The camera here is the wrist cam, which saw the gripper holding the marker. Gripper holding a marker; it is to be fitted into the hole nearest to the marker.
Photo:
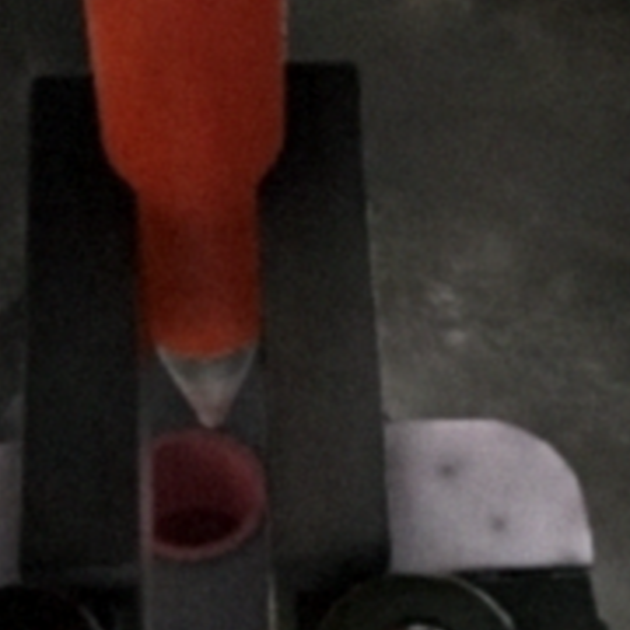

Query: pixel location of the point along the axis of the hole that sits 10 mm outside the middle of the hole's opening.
[187, 426]

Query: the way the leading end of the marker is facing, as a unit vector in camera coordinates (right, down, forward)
[-0.04, 0.57, 0.82]

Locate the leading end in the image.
[212, 421]

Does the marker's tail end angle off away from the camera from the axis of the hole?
No

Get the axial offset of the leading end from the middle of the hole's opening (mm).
11 mm

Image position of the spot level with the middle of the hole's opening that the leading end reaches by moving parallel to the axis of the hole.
[215, 490]

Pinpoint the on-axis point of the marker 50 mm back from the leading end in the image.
[189, 72]

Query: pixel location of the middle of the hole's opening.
[191, 492]
